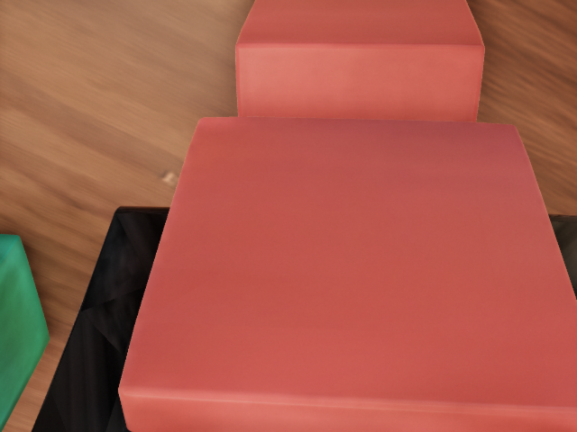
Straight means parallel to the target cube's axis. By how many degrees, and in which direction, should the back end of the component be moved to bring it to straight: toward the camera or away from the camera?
8°, toward the camera
